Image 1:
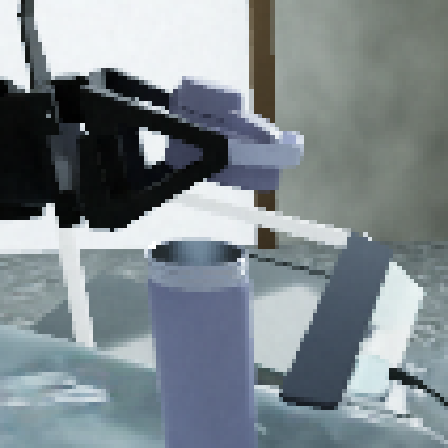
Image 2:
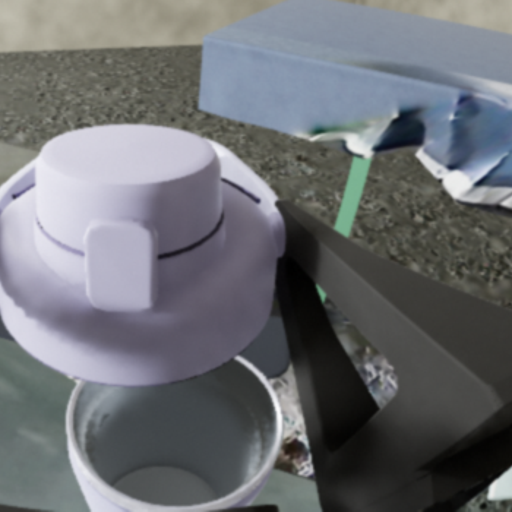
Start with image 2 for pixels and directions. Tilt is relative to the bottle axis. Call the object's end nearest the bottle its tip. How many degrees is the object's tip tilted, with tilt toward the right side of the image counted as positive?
2°

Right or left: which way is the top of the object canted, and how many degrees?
Left, 2 degrees

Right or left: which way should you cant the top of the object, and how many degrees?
Right, 2 degrees

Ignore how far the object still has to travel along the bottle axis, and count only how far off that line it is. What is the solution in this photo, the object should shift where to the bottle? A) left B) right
B

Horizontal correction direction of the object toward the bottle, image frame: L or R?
R

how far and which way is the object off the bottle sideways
13 mm left

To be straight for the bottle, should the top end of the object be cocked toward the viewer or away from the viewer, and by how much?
Toward the viewer, 10°

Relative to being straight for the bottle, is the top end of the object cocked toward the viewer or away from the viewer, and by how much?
Away from the viewer, 10°

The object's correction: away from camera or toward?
Toward the camera.

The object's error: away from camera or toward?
Away from the camera.

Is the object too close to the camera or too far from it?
Too far
